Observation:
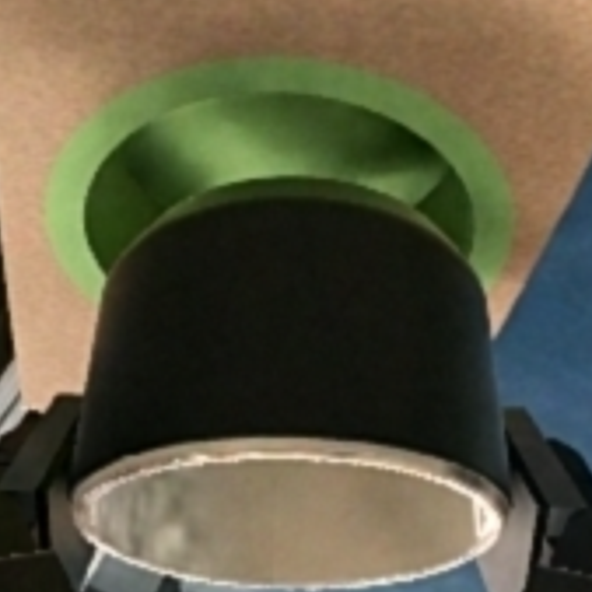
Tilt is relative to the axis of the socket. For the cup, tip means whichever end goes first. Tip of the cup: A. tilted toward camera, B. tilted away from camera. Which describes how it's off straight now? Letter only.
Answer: A
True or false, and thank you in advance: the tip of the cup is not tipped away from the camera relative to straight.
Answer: True
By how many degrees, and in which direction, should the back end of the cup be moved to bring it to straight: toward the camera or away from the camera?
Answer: 6°, toward the camera
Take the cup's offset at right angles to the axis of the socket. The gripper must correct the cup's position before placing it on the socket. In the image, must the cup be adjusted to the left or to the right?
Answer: To the left
